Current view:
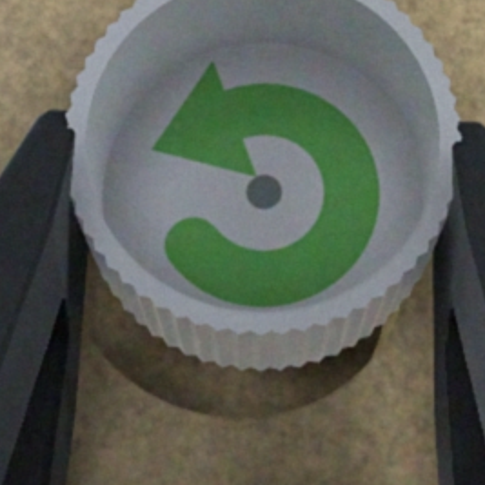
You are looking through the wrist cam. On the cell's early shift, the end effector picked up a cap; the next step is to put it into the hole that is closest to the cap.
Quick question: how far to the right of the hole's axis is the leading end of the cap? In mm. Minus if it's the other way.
1
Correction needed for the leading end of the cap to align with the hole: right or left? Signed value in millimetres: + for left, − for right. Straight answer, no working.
1
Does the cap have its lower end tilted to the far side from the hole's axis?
Yes
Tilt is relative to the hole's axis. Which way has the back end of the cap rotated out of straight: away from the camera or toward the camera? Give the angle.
Toward the camera, 8°
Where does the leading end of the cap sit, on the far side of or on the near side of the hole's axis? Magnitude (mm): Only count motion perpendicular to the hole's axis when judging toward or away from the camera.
Far side, 1 mm
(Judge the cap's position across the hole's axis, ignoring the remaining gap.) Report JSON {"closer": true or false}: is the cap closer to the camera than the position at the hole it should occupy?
{"closer": false}
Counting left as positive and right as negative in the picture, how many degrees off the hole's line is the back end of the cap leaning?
6°
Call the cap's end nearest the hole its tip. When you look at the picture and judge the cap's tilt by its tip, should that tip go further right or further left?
The tip should go further left.
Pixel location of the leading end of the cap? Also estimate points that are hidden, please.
(263, 197)
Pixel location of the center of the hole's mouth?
(238, 242)
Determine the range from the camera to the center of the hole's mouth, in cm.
15.4 cm
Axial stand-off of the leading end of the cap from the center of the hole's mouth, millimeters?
8 mm
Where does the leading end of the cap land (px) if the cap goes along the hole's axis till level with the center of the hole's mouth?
(250, 231)
